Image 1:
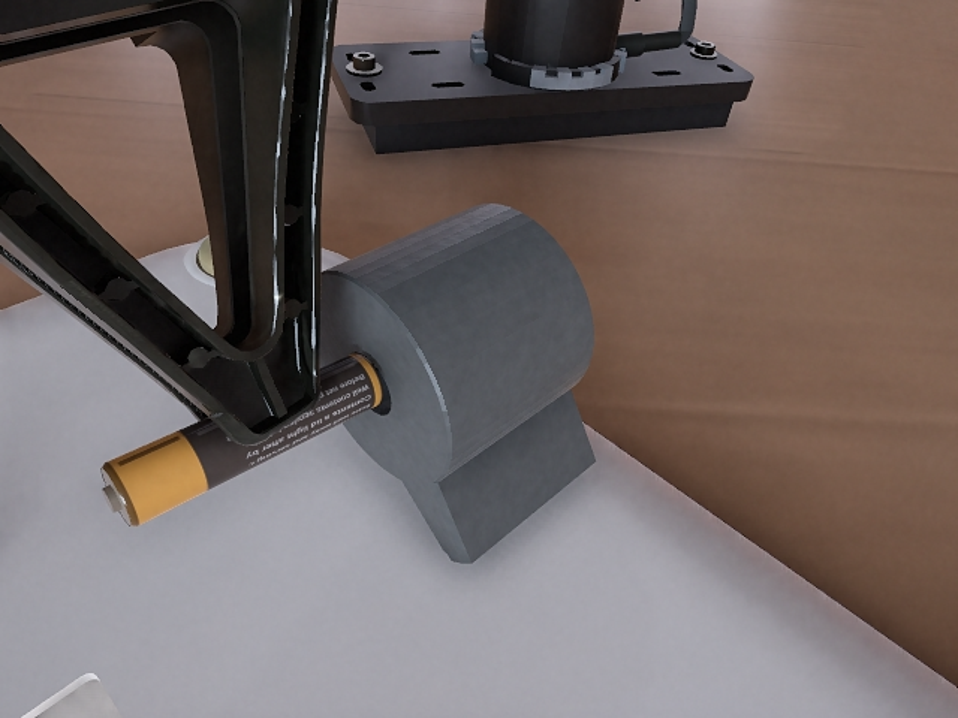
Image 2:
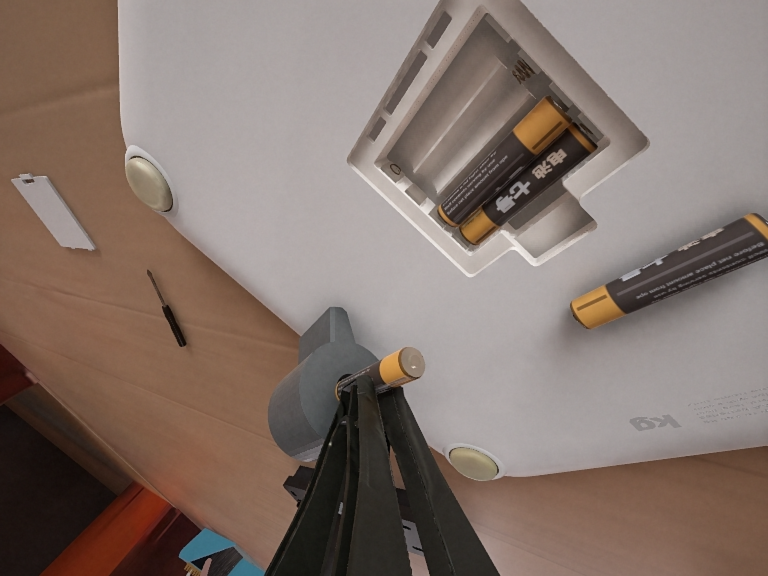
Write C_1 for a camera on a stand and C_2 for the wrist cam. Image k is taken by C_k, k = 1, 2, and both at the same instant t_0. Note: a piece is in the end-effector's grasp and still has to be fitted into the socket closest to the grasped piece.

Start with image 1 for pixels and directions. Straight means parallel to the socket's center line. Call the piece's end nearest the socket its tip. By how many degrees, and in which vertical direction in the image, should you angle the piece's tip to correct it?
3° up
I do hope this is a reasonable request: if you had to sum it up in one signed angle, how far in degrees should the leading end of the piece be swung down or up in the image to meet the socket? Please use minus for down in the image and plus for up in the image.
+3°
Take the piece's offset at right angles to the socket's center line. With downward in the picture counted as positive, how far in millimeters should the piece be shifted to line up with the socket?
+1 mm
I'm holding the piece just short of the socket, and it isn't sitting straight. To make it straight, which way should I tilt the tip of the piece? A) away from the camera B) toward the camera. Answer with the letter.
B
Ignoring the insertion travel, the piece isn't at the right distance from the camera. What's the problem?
It's too close to the camera.
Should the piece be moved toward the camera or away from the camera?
away from the camera
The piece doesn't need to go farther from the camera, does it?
Yes, it does.
